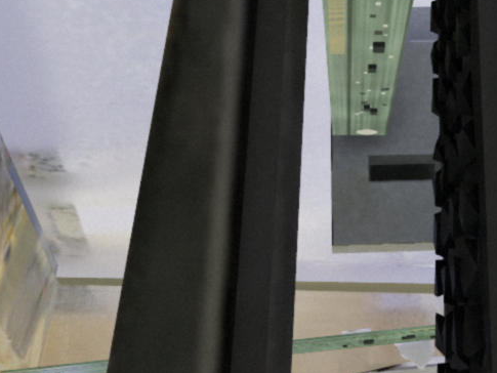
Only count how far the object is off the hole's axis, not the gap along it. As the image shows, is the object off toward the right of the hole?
No
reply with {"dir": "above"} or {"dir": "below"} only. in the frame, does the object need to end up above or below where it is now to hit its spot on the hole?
{"dir": "below"}
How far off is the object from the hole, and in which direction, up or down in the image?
6 mm up
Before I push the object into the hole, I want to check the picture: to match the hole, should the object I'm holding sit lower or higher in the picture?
lower
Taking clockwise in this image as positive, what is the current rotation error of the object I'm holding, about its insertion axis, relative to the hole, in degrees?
+2°
